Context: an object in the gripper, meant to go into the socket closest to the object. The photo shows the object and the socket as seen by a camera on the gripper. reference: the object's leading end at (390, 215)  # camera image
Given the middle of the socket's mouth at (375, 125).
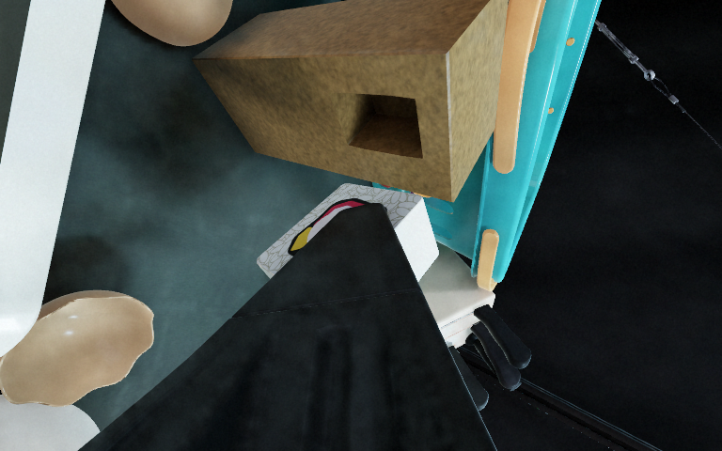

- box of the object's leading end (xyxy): [344, 182, 441, 252]
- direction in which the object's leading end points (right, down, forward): [0.64, -0.64, 0.43]
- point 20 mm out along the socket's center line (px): (342, 164)

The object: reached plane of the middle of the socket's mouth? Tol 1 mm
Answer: no
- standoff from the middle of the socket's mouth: 25.1 mm
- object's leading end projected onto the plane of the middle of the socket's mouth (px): (426, 160)

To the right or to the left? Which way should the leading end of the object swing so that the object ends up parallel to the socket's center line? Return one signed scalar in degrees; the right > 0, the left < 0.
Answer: -9

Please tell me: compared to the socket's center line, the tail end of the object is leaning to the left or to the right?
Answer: left

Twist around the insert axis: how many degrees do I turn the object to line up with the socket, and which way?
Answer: 13°, clockwise

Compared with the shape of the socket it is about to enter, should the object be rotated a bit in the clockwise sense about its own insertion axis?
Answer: Yes

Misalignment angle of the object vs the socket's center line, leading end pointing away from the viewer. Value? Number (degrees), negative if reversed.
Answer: 1

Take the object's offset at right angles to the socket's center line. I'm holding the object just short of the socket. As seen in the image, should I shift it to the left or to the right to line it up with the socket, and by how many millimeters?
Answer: To the left, 20.7 mm
